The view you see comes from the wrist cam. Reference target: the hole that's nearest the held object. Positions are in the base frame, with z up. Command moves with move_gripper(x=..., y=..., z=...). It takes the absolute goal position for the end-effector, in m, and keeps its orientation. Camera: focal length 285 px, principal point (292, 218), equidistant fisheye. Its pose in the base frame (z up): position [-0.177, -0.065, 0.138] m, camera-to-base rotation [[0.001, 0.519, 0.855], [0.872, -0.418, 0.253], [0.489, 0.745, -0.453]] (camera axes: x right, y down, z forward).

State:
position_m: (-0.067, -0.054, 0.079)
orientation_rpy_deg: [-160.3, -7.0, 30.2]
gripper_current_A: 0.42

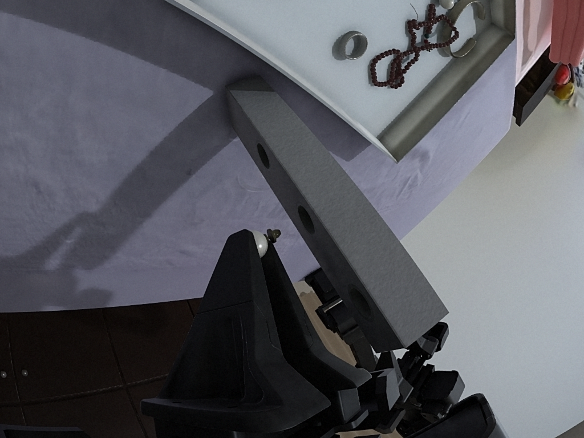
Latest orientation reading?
[-160.3, -7.0, 30.2]
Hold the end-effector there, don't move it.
move_gripper(x=-0.067, y=-0.054, z=0.079)
